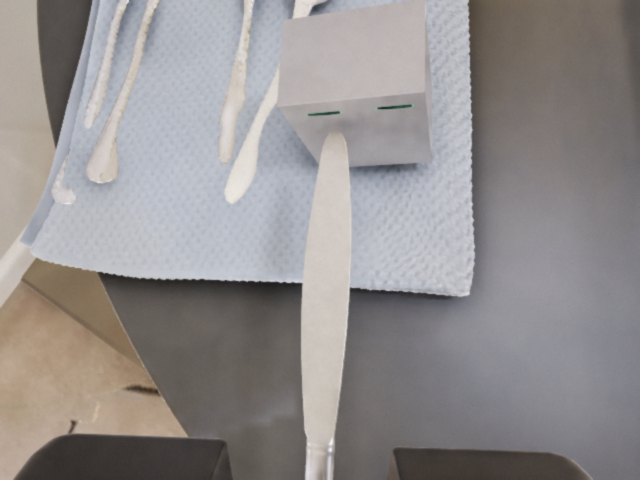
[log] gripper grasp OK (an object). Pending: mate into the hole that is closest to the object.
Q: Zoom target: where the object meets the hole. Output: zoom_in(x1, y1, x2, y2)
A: zoom_in(270, 70, 430, 230)
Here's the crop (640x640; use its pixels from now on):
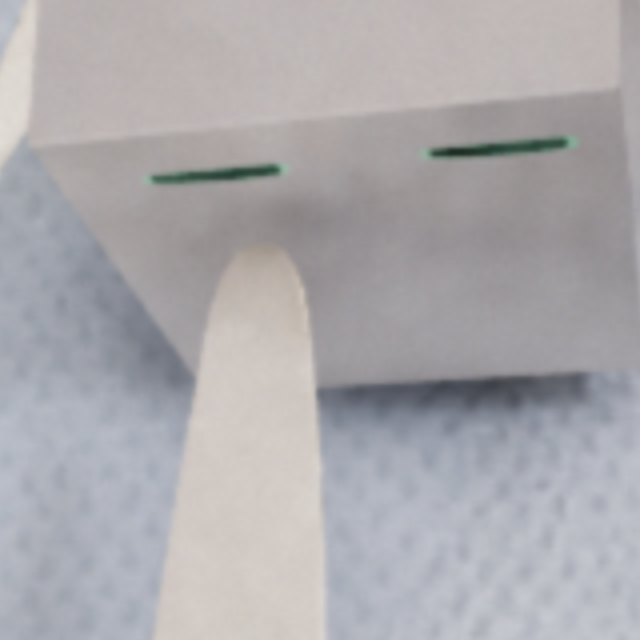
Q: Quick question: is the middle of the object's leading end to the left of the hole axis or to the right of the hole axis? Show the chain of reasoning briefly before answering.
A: Leading end at [260, 243], hole at [215, 175]
Gap along the axis ≈ 4.3 mm
Pushed straight in, it lands at [262, 204]
Its miss has a component of 48.6 px to the right
Scale that way ≈ 10.15 px/mm
Offset = 48.6 / 10.15 = 4.8 mm
=> right
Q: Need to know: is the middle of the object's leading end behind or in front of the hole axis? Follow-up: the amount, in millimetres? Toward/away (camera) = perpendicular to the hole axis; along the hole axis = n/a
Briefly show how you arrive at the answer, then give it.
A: Leading end at [260, 243], hole at [215, 175]
Gap along the axis ≈ 4.3 mm
Pushed straight in, it lands at [262, 204]
Its miss has a component of 26.2 px away from the viewer
Scale that way ≈ 4.93 px/mm
Offset = 26.2 / 4.93 = 5.3 mm
=> behind, 5.3 mm
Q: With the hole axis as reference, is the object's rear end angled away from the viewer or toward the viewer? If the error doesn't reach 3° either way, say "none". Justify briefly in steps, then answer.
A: Leading end at [260, 243]
30 mm back along its center line: [248, 529]
If it were straight, that would be at [247, 531]
The difference has a component of 2.5 px toward the viewer
At about 3.18 px/mm, that's 2.5 / 3.18 = 0.8 mm
Its rear end leans asin(0.8 / 30) = 2° that way, so its leading end points away from the viewer
=> none
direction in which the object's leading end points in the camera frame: [0.05, -0.97, 0.25]
